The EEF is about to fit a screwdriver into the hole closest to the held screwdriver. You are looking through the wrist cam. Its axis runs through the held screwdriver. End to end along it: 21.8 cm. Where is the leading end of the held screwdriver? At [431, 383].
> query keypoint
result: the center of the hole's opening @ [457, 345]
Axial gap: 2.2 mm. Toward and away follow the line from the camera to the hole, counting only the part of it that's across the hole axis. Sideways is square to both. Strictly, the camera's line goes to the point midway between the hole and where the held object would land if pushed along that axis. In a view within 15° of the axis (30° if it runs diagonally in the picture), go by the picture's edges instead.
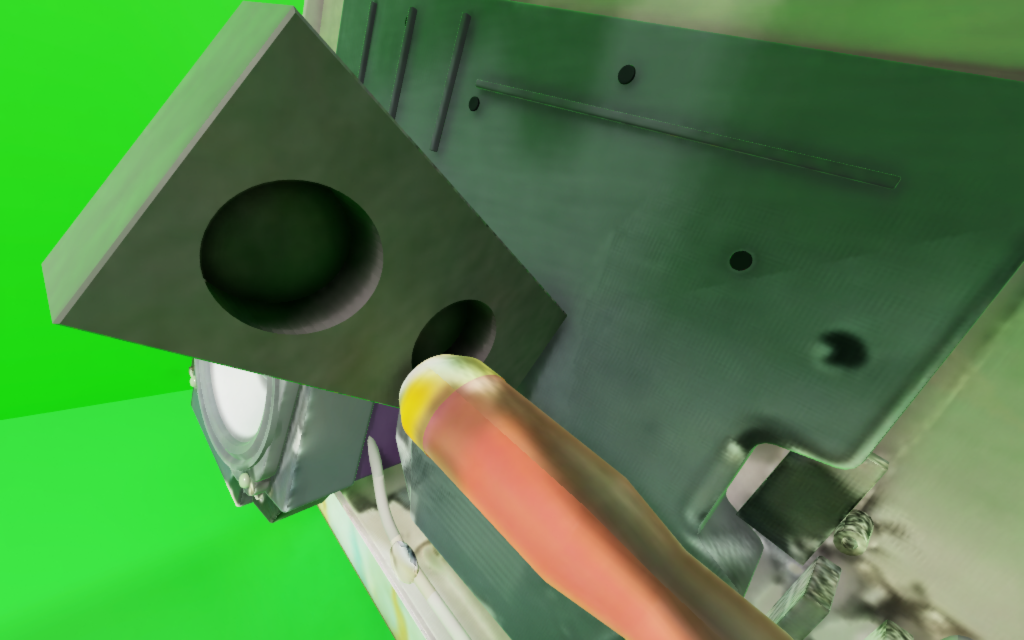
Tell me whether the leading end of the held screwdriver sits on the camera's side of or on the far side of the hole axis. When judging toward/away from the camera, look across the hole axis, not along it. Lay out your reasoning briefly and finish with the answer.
Leading end at [431, 383], hole at [457, 345]
Gap along the axis ≈ 2.2 mm
Pushed straight in, it lands at [426, 379]
Its miss has a component of 1.6 px towards the camera
Scale that way ≈ 2.05 px/mm
Offset = 1.6 / 2.05 = 0.8 mm
Answer: Camera's side
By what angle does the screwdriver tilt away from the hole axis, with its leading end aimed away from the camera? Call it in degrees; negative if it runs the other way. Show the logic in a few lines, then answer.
Leading end at [431, 383]
50 mm back along its center line: [562, 510]
If it were straight, that would be at [564, 505]
The difference has a component of 2.0 px away from the camera
At about 1.07 px/mm, that's 2.0 / 1.07 = 1.9 mm
Its rear end leans asin(1.9 / 50) = 2° that way, so its leading end points towards the camera
Answer: -2
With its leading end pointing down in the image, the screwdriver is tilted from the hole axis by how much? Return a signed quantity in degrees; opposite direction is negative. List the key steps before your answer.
Leading end at [431, 383]
50 mm back along its center line: [562, 510]
If it were straight, that would be at [564, 505]
The difference has a component of 5.8 px down in the image
At about 4.63 px/mm, that's 5.8 / 4.63 = 1.3 mm
Its rear end leans asin(1.3 / 50) = 1° that way, so its leading end points up in the image
Answer: -1
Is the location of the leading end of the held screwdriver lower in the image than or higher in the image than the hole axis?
Lower
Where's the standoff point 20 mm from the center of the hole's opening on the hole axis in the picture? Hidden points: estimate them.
[503, 381]
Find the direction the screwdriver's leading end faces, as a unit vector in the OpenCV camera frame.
[-0.70, -0.50, 0.52]
